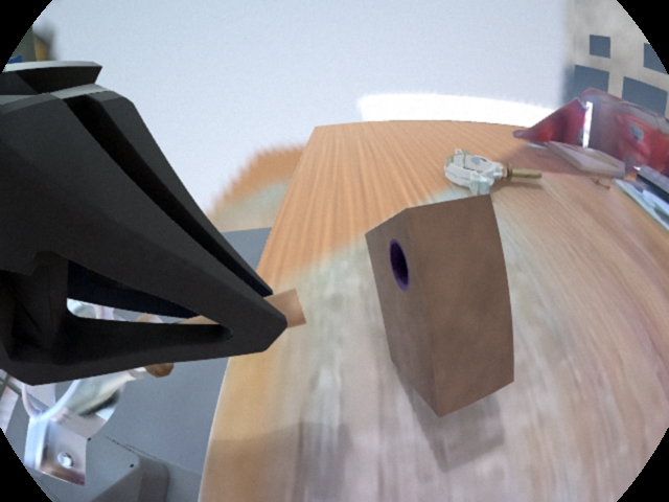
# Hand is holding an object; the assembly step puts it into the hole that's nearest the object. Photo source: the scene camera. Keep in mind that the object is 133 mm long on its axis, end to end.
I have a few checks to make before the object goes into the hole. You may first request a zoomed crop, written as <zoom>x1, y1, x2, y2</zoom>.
<zoom>230, 180, 450, 400</zoom>
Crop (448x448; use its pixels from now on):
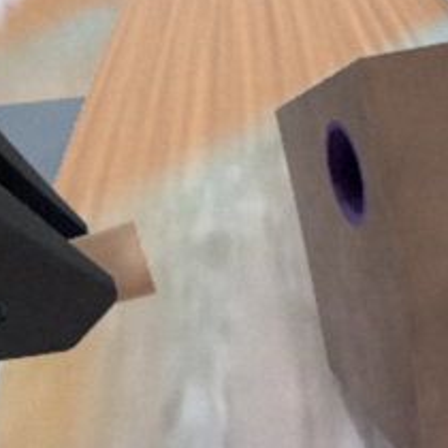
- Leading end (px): (145, 256)
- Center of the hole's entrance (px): (344, 173)
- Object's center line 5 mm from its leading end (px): (113, 266)
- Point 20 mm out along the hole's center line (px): (216, 204)
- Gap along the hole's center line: 31.8 mm
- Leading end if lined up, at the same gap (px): (136, 222)
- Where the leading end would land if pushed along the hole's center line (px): (349, 207)
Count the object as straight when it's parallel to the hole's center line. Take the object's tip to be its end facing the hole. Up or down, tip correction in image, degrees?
Down 5°
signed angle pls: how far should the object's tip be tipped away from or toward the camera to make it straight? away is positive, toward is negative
-4°
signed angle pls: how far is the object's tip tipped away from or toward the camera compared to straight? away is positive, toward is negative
+4°
